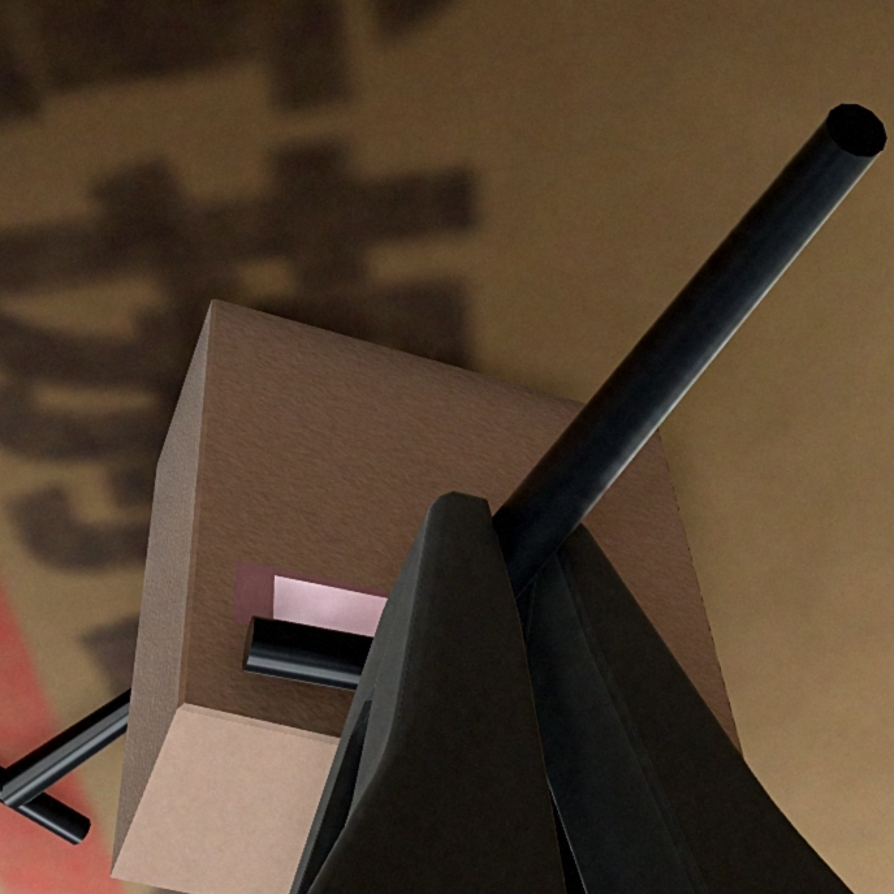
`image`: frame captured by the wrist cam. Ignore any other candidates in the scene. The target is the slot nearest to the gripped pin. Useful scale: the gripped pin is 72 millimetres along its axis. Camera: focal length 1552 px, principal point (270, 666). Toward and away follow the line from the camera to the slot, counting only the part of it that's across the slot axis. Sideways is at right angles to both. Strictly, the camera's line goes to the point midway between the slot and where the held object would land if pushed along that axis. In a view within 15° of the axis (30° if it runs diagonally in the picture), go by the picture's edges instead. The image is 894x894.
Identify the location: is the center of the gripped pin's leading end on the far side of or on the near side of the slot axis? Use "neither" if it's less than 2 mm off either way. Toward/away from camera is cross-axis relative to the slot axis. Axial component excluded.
Near side
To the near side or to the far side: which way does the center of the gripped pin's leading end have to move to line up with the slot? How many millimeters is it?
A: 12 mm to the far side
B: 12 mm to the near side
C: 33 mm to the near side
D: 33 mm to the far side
A
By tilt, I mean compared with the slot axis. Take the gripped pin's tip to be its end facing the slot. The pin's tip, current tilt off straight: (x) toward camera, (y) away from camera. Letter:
y
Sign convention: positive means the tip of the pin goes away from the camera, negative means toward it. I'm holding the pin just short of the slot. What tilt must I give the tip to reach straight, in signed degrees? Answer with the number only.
-24
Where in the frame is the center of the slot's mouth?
(428, 637)
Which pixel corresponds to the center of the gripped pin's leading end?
(403, 681)
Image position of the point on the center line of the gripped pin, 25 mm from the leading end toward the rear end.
(497, 567)
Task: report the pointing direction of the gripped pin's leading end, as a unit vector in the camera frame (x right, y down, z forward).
[-0.19, 0.33, 0.92]
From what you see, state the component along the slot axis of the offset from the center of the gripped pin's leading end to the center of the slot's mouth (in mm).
4 mm
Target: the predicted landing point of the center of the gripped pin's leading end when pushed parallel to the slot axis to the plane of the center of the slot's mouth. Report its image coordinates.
(385, 713)
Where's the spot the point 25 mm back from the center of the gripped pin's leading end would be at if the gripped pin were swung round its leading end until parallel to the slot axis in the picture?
(523, 460)
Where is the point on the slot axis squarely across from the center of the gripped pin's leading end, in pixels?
(445, 605)
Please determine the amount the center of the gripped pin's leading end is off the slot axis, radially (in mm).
12 mm
